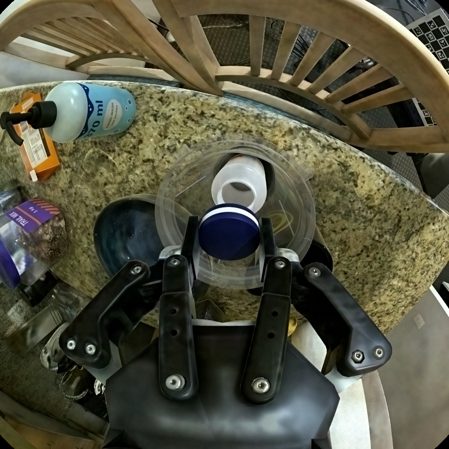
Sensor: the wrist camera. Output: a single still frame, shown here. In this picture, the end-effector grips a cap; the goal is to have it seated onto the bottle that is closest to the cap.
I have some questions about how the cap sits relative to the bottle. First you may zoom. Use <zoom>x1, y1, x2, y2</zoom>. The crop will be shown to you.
<zoom>160, 140, 300, 280</zoom>
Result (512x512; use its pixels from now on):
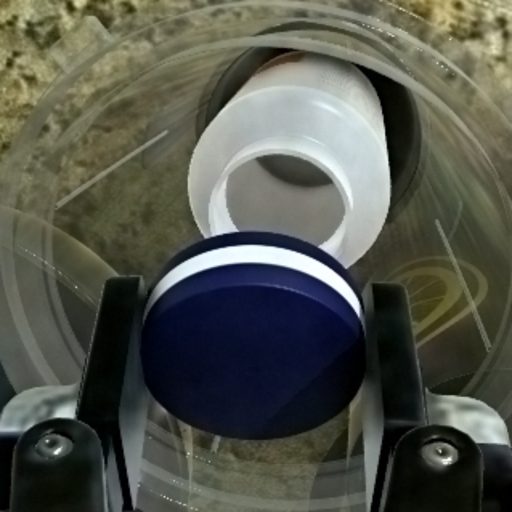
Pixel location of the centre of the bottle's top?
(279, 218)
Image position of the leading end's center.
(254, 318)
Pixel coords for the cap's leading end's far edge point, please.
(228, 388)
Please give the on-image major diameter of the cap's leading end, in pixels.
219
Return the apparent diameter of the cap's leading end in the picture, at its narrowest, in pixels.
161
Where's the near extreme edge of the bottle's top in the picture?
(299, 151)
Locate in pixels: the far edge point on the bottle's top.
(260, 281)
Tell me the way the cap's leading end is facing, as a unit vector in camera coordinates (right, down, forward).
[0.05, -0.67, 0.74]
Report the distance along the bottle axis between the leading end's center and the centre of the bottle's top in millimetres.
34 mm
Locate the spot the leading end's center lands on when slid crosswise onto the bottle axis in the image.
(259, 281)
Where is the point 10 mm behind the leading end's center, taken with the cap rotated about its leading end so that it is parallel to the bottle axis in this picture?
(246, 344)
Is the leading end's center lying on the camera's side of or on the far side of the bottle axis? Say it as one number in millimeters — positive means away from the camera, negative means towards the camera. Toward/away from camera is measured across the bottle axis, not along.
7
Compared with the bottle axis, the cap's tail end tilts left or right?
Right
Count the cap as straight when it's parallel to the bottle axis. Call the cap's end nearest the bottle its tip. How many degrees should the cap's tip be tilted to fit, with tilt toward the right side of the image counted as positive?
10°
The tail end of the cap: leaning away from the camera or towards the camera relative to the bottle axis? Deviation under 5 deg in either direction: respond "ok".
Away
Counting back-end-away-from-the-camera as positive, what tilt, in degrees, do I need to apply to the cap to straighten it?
-14 degrees
